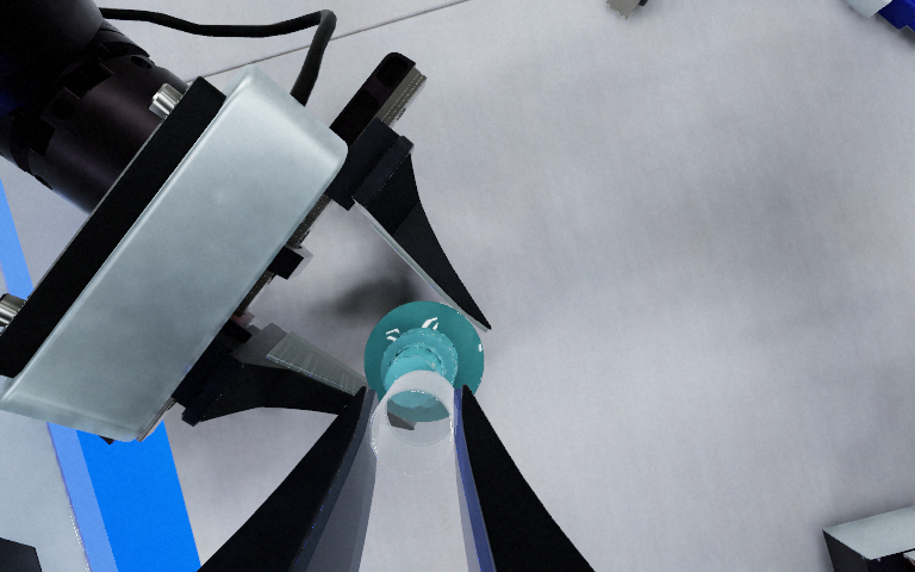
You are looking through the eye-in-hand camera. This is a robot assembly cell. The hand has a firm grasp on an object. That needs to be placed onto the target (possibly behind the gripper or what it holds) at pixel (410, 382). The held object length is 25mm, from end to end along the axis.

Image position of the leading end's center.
[421, 407]
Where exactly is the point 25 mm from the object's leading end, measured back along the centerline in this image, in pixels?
[412, 432]
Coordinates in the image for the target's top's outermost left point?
[383, 382]
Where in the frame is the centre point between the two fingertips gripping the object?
[417, 402]
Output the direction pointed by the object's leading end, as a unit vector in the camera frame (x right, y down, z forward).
[0.01, 0.05, 1.00]
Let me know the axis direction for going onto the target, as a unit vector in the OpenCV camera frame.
[0.02, 0.03, 1.00]
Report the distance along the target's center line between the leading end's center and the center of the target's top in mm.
Unclear when looking along the axis: roughly 0 to 8 mm. A side view would settle it.
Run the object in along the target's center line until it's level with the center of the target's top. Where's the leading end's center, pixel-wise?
[422, 406]
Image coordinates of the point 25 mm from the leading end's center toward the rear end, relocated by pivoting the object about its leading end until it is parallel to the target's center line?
[410, 434]
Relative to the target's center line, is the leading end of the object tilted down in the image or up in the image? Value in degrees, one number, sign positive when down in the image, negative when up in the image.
+1
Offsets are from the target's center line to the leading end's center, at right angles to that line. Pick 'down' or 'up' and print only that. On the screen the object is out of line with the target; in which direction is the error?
down
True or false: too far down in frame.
True
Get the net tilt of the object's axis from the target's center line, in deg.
1 degree
